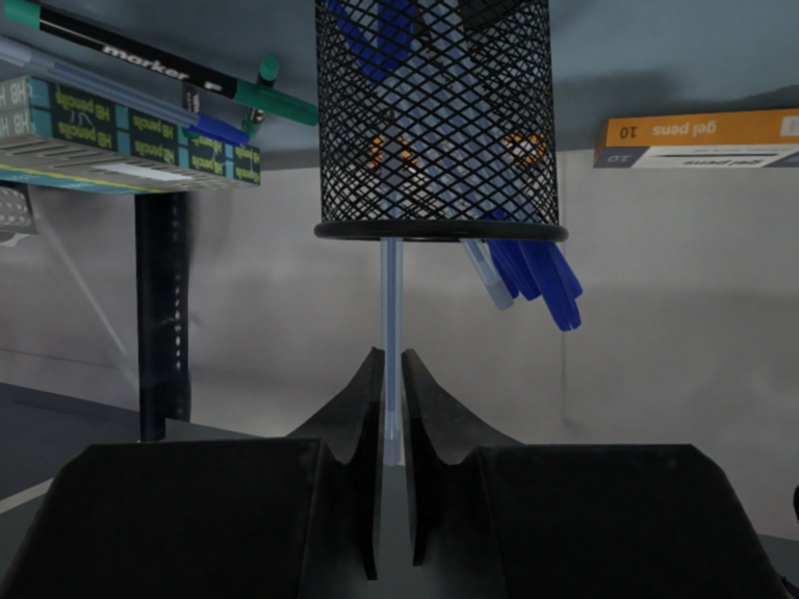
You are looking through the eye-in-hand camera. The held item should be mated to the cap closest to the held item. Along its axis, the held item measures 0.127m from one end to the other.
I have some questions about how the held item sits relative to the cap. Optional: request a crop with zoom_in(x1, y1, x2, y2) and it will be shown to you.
zoom_in(310, 30, 500, 220)
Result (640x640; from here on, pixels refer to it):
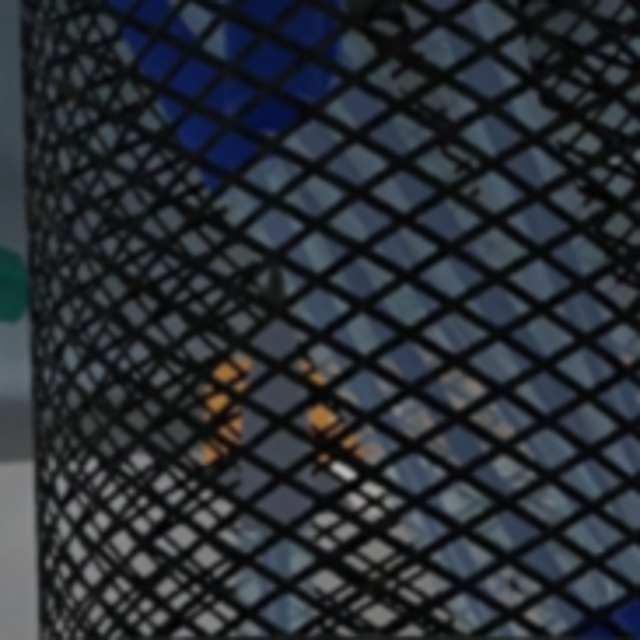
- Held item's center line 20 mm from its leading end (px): (275, 478)
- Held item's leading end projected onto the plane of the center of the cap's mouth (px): (278, 95)
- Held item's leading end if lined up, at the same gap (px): (272, 266)
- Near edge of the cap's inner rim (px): (274, 95)
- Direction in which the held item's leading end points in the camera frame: [0.01, -0.97, -0.25]
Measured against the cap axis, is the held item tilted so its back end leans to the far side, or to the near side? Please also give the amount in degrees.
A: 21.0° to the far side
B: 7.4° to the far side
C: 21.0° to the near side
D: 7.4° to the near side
B
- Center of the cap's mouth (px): (274, 113)
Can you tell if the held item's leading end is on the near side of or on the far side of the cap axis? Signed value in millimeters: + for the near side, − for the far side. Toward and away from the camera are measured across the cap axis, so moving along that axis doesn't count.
4
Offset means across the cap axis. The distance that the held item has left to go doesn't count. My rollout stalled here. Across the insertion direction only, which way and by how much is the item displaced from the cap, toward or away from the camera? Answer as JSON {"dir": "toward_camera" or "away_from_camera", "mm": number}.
{"dir": "toward_camera", "mm": 4}
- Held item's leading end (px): (276, 252)
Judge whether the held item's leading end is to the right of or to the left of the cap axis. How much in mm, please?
0 mm
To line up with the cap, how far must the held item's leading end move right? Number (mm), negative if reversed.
0
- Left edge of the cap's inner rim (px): (233, 112)
